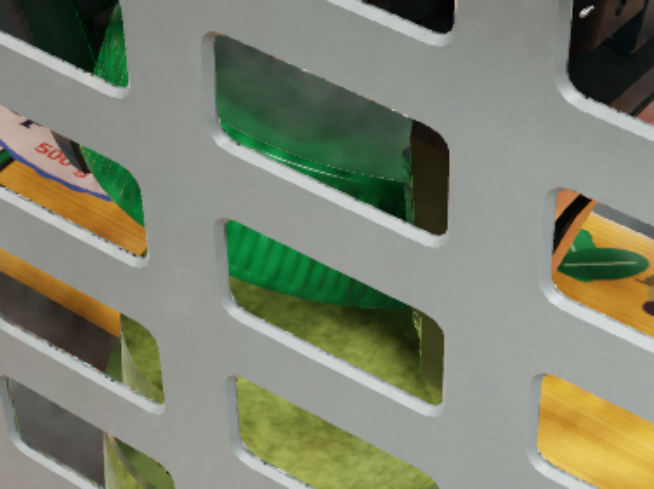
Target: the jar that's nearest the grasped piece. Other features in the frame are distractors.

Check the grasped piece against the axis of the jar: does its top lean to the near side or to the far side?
far side
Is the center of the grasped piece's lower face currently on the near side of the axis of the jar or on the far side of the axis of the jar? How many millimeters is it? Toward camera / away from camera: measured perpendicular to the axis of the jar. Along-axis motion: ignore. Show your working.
Bottom at [295, 179], jar at [311, 304]
Gap along the axis ≈ 23.5 mm
Pushed straight on, it lands at [292, 293]
Its miss has a component of 10.6 px to the far side
Scale that way ≈ 4.19 px/mm
Offset = 10.6 / 4.19 = 2.5 mm
So: far side, 2.5 mm
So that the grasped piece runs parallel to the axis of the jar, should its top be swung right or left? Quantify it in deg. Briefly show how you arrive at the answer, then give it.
Bottom at [295, 179]
10 mm back along its center line: [314, 124]
If it were straight, that would be at [296, 127]
The difference has a component of 18.0 px right
At about 6.69 px/mm, that's 18.0 / 6.69 = 2.7 mm
Its top leans asin(2.7 / 10) = 16° that way, so its bottom points left
So: left, 16°
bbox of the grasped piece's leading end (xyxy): [77, 66, 500, 309]
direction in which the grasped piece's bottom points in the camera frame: [-0.34, 0.83, 0.44]
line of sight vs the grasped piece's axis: 62°
